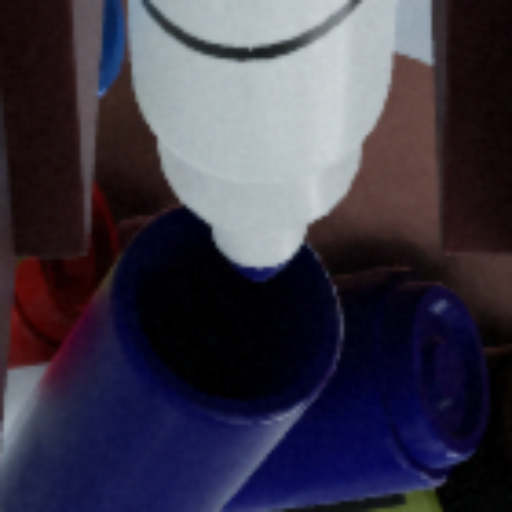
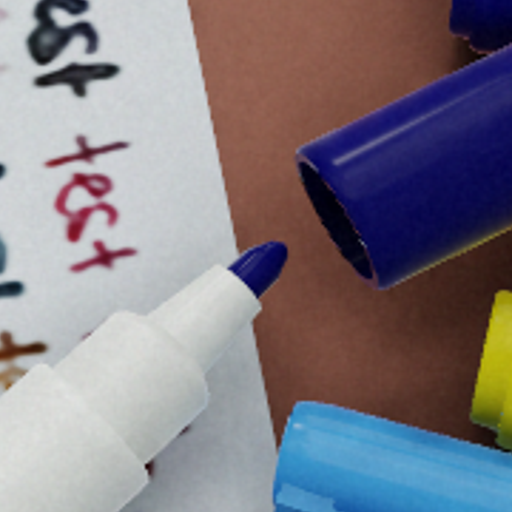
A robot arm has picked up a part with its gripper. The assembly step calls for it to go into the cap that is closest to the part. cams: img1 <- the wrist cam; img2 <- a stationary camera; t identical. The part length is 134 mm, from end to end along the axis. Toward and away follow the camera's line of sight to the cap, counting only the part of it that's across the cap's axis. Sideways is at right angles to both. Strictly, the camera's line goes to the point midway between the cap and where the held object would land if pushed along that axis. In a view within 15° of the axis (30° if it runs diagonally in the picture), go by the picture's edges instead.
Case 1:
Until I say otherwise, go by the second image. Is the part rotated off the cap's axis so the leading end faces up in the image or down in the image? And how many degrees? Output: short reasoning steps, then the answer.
Leading end at (285, 243)
30 mm back along its center line: (71, 440)
If it were straight, that would be at (22, 370)
The difference has a component of 82.8 px down in the image
At about 9.96 px/mm, that's 82.8 / 9.96 = 8.3 mm
Its rear end leans asin(8.3 / 30) = 16° that way, so its leading end points up in the image
Answer: 16° up

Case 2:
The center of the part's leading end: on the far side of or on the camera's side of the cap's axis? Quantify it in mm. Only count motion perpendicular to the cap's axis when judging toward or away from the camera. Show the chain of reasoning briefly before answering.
The second image: leading end at (285, 243), cap at (335, 220)
The first image: leading end at (258, 271), cap at (231, 306)
Let g be the gap along the axis, d the offset away from the second image's camera, and s the offset downward in the second image
s ≈ -0.1 mm
In the second image it looks 5.3 mm out along the axis: 0.99 g + 0.17 d = 5.3
In the first image it looks 2.9 mm out along the axis: 0.52 g + 0.85 d - 0.08 s = 2.9
Solving: g = 5.3 mm, d = 0.1 mm
Answer: 0.1 mm to the far side

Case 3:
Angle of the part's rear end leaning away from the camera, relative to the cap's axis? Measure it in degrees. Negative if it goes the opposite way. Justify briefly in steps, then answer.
If it were straight, the part would be seen about 82° from end-on
It's seen about 74° from end-on
Its rear end leans 82 - 74 = 8° towards the camera, so its leading end points away from the camera
Answer: -8
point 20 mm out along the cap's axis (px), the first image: (330, 171)
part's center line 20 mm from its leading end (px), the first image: (260, 125)
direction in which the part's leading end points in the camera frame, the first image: [0.00, 0.62, 0.79]
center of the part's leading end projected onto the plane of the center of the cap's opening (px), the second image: (334, 219)
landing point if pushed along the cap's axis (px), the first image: (233, 305)
